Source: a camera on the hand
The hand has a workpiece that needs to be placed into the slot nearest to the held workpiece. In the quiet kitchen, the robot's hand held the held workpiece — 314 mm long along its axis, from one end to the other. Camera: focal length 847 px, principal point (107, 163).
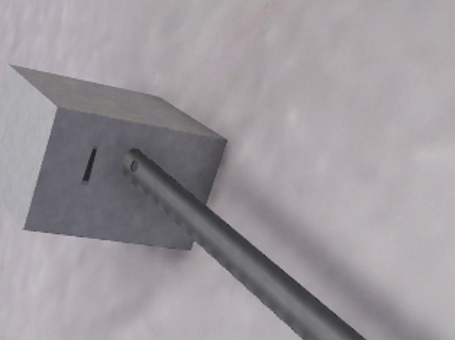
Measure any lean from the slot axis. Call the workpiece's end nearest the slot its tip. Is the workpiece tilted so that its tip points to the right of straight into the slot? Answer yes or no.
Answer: no
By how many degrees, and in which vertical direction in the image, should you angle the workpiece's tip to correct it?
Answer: 6° down
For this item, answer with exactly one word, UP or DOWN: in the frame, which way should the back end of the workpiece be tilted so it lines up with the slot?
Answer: UP
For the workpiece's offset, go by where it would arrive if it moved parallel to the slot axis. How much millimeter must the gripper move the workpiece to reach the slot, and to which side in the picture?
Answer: 6.8 mm to the left
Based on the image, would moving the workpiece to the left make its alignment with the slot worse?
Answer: No
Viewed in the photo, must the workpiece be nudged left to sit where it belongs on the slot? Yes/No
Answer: Yes
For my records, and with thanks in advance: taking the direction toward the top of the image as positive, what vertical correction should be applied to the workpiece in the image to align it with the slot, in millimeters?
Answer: -6.8 mm
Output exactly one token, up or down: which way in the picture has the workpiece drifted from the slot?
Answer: up
